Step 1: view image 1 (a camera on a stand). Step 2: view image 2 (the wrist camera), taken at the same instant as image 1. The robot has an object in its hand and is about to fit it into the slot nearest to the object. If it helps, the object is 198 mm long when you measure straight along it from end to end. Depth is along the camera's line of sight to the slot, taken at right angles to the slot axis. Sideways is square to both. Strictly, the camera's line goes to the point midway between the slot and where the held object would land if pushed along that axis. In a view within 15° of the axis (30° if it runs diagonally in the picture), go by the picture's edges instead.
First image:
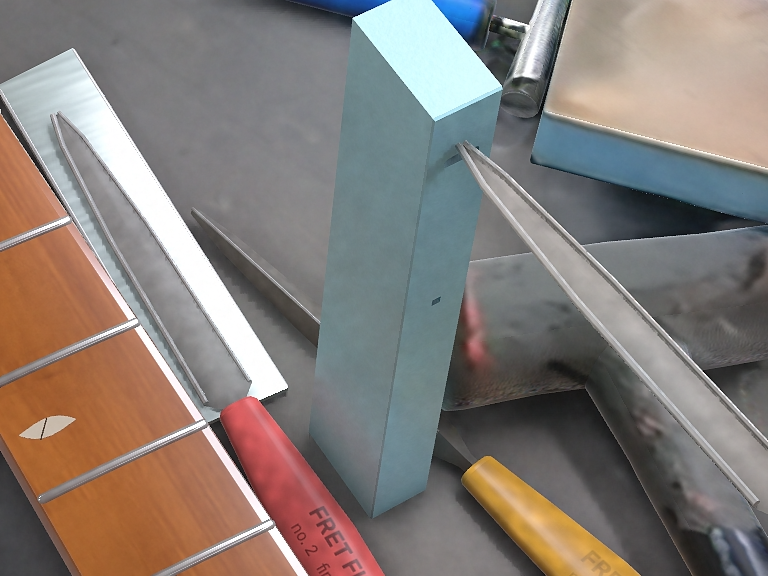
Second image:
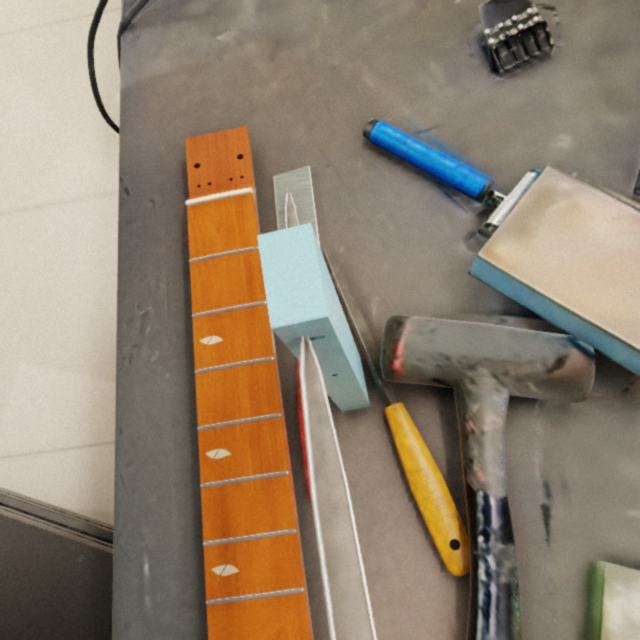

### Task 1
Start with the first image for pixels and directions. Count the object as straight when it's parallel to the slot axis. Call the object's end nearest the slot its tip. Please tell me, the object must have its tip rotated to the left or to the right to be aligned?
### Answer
To the right.
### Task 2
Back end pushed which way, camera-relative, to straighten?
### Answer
Away from the camera.
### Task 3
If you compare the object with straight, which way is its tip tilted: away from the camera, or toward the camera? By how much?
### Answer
Away from the camera, 5 degrees
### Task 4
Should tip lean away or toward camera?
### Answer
toward
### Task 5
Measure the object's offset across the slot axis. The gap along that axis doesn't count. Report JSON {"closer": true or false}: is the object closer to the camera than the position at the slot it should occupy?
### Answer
{"closer": true}
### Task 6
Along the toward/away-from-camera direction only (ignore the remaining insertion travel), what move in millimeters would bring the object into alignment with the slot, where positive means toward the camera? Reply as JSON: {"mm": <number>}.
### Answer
{"mm": -5.3}
